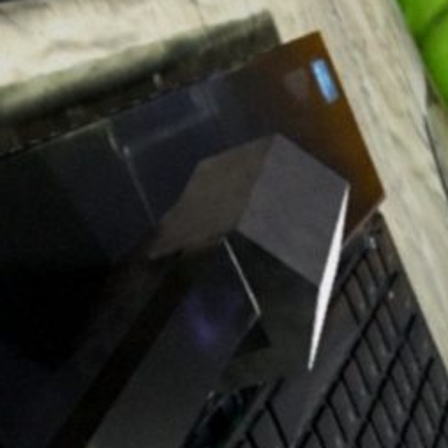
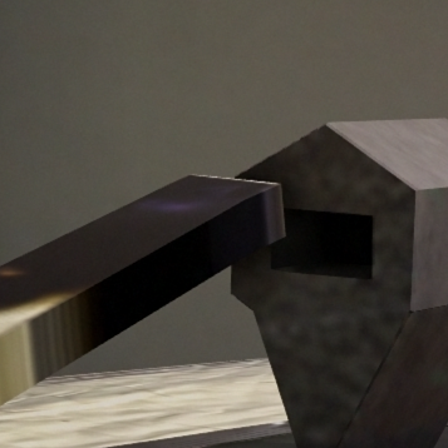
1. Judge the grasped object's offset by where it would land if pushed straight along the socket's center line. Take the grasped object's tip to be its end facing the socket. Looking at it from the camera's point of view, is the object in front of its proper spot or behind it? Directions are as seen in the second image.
behind
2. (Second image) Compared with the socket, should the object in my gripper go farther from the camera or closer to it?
It should go closer to the camera.
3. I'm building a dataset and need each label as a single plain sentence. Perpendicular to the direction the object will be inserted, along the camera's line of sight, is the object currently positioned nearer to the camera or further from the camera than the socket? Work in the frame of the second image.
It is positioned further from the camera.
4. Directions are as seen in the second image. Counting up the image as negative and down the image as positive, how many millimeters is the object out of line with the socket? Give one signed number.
-7.5 mm
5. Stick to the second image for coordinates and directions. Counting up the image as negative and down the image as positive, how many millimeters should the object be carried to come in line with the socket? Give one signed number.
+7.5 mm
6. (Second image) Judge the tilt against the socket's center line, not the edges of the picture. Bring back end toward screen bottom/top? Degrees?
Toward screen top, 11°
